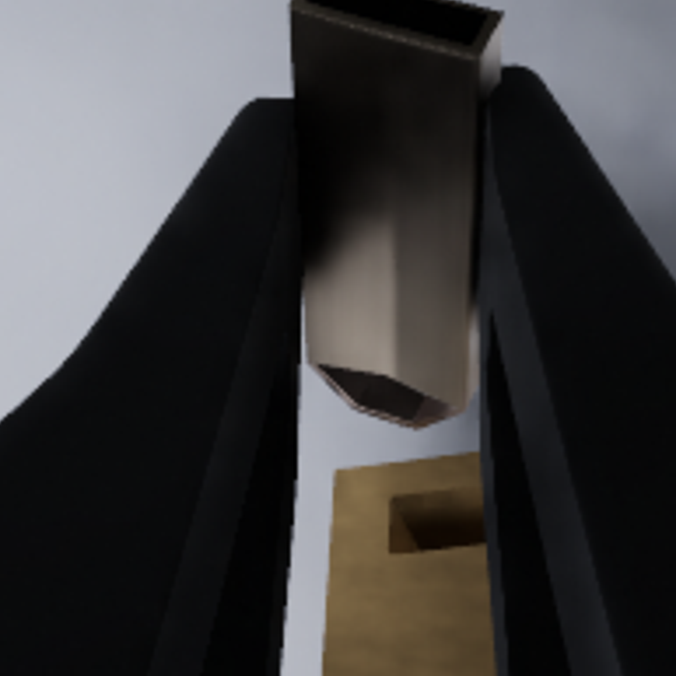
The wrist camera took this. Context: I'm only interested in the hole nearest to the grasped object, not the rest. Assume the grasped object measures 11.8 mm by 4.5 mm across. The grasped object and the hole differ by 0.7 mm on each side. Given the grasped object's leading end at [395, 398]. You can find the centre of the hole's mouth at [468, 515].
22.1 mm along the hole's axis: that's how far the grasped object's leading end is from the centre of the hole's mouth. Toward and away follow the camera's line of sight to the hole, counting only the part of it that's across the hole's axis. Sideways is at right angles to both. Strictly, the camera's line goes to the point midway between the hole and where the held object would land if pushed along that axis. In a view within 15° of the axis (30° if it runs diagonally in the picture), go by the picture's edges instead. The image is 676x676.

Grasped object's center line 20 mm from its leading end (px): [396, 213]
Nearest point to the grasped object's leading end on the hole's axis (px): [394, 361]
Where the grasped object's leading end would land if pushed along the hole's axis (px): [471, 551]
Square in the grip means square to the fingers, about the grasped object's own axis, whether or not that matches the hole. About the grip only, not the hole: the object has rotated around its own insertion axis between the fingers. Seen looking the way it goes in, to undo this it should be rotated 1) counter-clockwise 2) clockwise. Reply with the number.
1
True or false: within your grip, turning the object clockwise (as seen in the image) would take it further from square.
True
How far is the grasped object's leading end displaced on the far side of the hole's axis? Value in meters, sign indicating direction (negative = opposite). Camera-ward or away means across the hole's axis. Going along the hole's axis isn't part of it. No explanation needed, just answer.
-0.0034
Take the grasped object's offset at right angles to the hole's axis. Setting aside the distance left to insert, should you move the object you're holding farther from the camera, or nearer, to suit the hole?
Farther
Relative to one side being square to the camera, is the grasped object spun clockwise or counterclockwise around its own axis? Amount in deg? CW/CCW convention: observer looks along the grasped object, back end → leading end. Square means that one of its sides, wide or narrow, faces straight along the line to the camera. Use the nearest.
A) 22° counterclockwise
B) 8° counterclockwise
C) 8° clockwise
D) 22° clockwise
D
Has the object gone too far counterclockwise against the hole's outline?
No
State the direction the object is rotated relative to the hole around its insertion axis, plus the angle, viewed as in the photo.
clockwise, 20°
